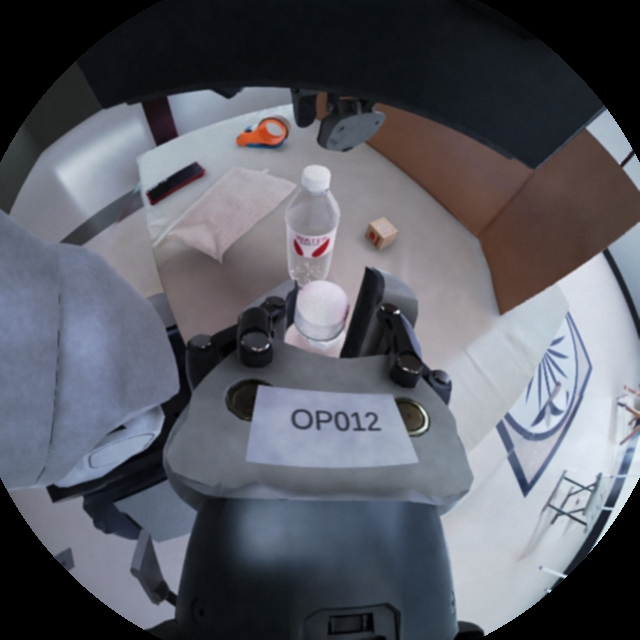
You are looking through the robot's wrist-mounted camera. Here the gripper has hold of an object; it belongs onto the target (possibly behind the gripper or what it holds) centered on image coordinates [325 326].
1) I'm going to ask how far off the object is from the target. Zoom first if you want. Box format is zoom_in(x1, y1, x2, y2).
zoom_in(270, 270, 370, 370)
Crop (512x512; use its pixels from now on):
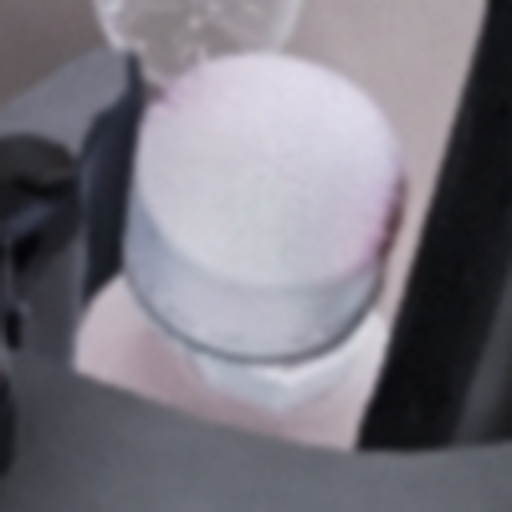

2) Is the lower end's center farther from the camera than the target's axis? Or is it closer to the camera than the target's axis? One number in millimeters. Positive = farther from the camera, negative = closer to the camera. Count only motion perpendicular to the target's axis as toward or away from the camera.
-2.7

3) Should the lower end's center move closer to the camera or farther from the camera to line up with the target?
Farther

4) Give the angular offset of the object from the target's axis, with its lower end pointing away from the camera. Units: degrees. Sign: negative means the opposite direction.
-8.1

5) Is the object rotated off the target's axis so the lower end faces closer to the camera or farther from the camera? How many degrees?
Closer, 8.1°

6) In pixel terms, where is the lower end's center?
(253, 245)

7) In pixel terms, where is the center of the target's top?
(284, 287)

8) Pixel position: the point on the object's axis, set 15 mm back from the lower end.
(270, 183)

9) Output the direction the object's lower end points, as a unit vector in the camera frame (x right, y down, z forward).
[-0.13, 0.46, 0.88]

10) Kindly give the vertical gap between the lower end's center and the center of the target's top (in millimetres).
18.7 mm

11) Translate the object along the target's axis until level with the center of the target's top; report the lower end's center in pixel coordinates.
(240, 291)

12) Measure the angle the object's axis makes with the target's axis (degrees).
8.2°

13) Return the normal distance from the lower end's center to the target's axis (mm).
6.1 mm
